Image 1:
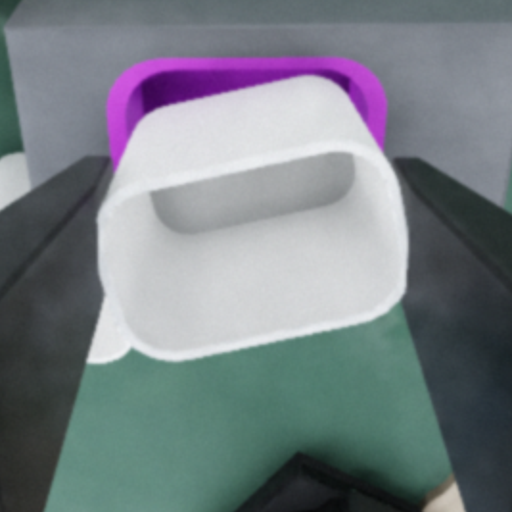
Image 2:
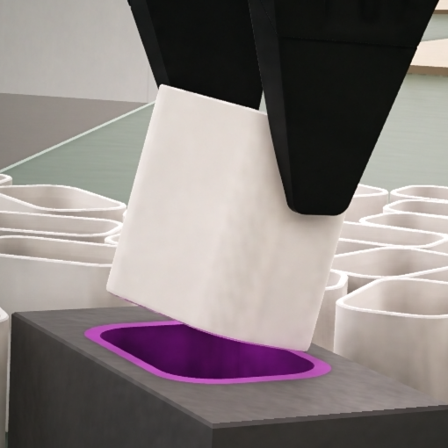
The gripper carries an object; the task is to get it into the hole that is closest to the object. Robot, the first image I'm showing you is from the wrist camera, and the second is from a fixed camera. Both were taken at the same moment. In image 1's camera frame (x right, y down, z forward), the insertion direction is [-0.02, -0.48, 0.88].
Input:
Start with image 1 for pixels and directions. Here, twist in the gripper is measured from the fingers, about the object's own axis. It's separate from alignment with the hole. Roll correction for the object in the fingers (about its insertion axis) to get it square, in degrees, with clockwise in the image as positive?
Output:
13°

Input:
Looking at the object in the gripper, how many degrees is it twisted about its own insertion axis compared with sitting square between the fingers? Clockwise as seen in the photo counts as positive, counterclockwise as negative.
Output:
-13°

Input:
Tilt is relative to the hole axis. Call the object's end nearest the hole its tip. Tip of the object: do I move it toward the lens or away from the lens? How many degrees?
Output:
Toward the lens, 14°

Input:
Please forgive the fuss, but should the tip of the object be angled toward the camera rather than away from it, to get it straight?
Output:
Yes

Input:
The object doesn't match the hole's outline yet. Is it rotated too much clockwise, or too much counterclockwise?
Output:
It's rotated too much counterclockwise.

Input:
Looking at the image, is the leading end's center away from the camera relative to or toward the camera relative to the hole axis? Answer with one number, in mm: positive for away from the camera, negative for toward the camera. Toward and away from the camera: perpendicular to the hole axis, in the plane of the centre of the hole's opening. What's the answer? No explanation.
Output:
0.2

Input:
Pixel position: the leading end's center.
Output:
(247,159)

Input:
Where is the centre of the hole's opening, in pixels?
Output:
(247,142)

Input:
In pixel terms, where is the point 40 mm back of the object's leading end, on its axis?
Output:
(253,249)

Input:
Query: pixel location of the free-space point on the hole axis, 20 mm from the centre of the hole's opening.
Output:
(248,202)

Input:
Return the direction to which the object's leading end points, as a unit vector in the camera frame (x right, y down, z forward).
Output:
[-0.02, -0.26, 0.96]

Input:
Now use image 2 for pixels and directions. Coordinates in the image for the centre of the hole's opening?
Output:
(205,349)

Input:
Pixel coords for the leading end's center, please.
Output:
(205,321)

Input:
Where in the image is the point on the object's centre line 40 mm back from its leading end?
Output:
(259,121)

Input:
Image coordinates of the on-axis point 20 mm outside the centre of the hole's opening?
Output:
(209,248)

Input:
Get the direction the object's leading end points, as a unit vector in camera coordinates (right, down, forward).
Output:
[-0.26, 0.96, 0.06]

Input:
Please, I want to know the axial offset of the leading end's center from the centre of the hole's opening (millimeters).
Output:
5.7 mm

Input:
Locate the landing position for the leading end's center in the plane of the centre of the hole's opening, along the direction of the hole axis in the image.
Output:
(204,350)

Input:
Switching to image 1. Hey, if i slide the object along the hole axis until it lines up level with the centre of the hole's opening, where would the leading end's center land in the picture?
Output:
(247,143)

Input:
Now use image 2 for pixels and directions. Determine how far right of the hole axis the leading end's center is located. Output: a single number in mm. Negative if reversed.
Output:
-0.2
